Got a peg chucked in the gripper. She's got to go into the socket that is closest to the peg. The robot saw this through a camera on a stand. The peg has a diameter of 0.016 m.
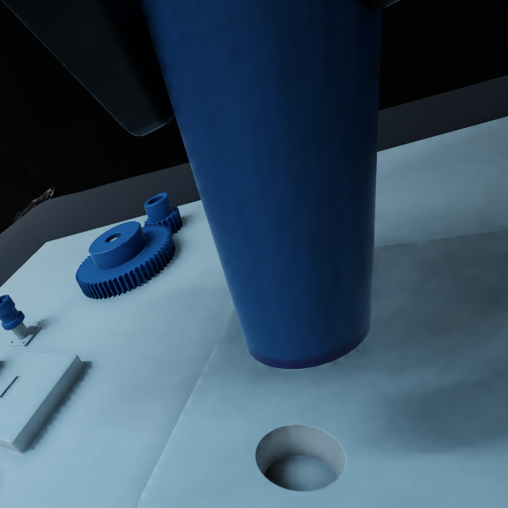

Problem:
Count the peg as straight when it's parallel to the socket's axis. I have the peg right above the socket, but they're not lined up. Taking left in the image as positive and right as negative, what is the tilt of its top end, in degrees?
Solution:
4°

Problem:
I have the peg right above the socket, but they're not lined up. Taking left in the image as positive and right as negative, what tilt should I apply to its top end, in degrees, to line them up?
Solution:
-4°

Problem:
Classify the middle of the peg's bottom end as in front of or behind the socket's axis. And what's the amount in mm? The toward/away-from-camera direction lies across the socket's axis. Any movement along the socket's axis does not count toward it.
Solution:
behind, 1 mm

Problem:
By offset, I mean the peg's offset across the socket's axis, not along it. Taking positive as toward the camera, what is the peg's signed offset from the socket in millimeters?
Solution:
-1 mm

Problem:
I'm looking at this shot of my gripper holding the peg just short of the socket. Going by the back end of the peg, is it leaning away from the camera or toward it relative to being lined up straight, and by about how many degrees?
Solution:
Toward the camera, 2°

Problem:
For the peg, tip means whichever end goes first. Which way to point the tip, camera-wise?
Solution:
Toward the camera.

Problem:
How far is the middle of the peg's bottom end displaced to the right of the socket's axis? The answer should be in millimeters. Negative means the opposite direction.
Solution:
2

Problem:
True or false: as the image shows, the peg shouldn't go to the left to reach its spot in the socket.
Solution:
False

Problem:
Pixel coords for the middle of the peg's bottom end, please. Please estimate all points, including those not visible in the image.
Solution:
[303, 331]

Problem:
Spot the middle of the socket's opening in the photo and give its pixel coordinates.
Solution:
[297, 455]

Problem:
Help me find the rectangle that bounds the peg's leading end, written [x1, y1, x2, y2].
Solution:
[246, 295, 370, 371]

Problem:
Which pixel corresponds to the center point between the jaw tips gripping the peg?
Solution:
[245, 76]

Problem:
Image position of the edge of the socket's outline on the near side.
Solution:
[299, 490]

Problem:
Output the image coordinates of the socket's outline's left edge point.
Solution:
[255, 454]

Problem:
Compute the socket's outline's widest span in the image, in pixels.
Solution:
89 px

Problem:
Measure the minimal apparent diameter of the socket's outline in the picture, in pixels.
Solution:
66 px

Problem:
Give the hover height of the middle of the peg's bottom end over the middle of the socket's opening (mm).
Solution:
34 mm

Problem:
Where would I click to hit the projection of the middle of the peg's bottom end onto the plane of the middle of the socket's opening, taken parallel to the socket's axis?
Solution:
[307, 452]

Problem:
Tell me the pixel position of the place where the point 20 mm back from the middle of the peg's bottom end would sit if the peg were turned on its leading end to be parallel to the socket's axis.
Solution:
[297, 190]
